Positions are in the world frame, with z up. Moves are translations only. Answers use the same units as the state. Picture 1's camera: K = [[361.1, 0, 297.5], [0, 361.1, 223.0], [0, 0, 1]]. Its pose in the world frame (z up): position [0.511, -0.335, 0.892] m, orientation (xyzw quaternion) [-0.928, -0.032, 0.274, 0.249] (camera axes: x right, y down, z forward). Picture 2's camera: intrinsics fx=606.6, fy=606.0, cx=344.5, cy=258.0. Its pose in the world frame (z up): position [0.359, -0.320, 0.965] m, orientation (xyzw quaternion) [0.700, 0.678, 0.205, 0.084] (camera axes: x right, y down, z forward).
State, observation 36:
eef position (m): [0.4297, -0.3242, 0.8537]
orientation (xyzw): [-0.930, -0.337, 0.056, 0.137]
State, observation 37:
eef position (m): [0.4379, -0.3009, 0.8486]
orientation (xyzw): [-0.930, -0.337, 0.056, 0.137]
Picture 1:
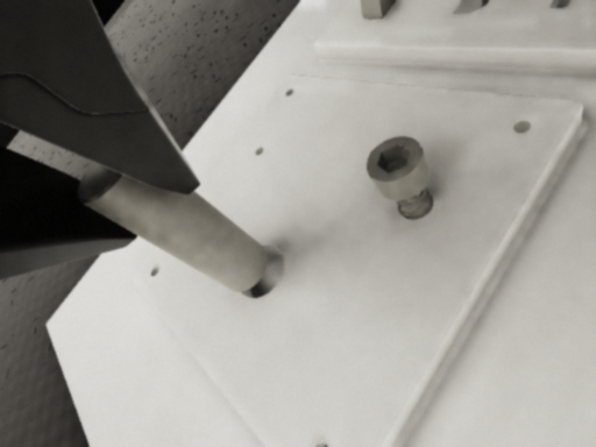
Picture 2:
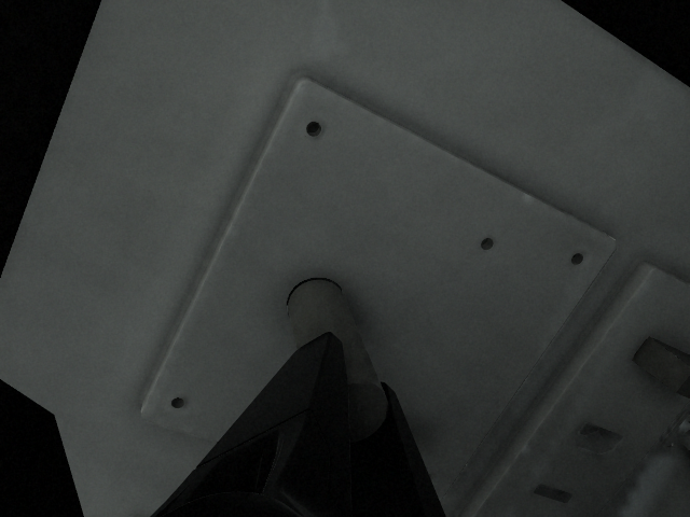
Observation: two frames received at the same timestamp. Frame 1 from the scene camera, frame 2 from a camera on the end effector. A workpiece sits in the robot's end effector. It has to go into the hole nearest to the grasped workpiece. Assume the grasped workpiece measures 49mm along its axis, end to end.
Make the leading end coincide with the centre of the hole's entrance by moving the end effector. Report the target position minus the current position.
[0.0021, 0.0006, -0.0039]
